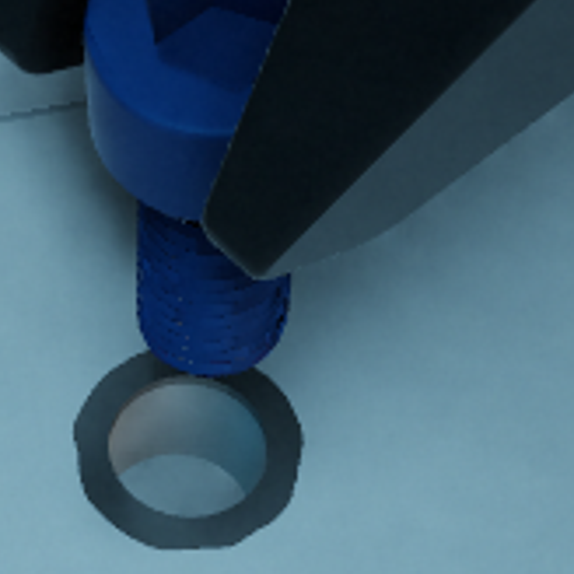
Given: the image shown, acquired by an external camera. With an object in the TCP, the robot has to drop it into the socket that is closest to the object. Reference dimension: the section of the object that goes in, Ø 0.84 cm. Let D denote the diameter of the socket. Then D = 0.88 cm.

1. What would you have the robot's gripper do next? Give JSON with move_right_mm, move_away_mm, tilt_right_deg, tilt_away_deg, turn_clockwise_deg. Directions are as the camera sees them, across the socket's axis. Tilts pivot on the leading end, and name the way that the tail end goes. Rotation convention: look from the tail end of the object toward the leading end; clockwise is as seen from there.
{"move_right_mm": -0.2, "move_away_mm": -5.9, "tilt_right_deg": 4, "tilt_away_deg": 2, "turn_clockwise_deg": 0}
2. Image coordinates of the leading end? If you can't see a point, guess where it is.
(212, 316)
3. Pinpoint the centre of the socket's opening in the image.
(188, 445)
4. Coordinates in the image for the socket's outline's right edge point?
(268, 457)
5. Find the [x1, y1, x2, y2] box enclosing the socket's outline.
[108, 376, 268, 516]
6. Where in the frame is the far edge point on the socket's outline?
(198, 376)
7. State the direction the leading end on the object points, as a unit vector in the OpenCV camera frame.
[0.16, 0.41, 0.90]
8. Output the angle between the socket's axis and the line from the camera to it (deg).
27
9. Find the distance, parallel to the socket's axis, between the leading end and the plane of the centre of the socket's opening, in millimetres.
4.3 mm
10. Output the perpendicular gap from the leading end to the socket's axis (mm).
6.0
